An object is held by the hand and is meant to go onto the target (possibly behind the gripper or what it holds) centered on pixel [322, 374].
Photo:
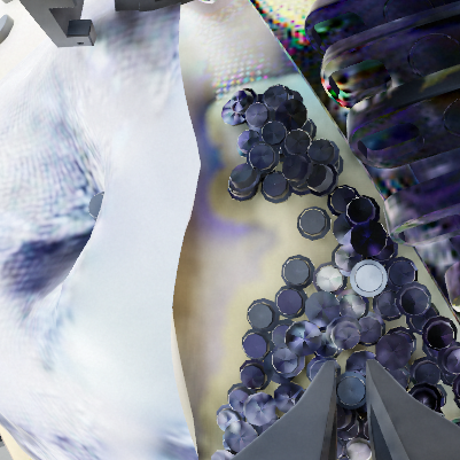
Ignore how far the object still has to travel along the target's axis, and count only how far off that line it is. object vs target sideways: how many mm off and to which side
11 mm, right
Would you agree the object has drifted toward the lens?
No
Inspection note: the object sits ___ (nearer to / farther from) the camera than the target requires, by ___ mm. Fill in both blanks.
Farther from, 2 mm
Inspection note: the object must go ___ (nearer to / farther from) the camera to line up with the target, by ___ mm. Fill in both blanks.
Nearer to, 2 mm
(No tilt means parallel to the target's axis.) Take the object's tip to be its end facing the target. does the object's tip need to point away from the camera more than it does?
no
